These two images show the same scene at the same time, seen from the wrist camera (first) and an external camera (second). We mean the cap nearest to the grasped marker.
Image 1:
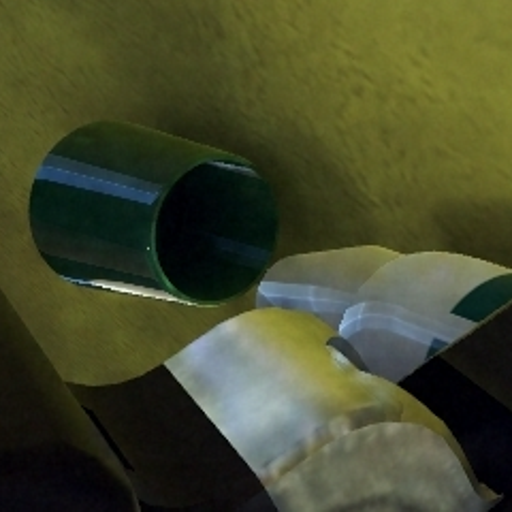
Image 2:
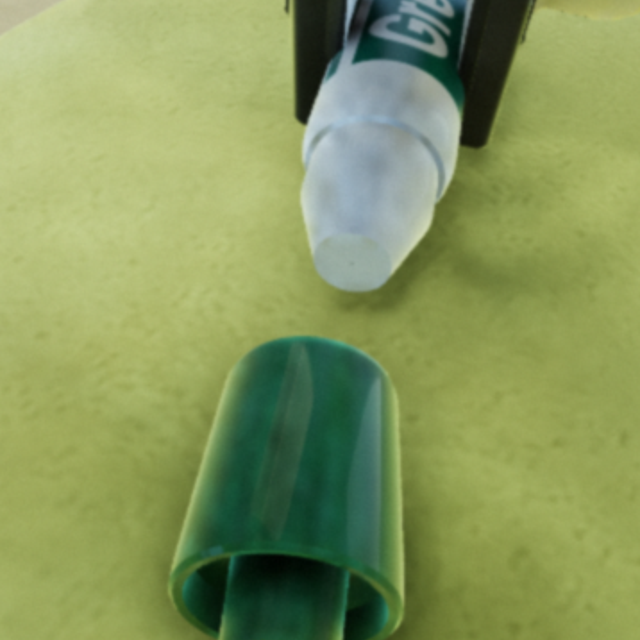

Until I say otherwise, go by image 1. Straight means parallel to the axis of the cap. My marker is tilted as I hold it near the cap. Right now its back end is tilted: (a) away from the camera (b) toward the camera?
a
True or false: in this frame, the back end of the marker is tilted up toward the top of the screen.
False
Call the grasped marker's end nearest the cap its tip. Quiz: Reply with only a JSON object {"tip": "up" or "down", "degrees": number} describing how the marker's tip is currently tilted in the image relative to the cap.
{"tip": "up", "degrees": 4}
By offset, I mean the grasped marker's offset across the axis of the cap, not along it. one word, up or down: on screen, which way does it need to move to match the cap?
up
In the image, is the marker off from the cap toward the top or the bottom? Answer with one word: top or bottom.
bottom
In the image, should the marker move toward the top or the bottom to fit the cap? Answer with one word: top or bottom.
top
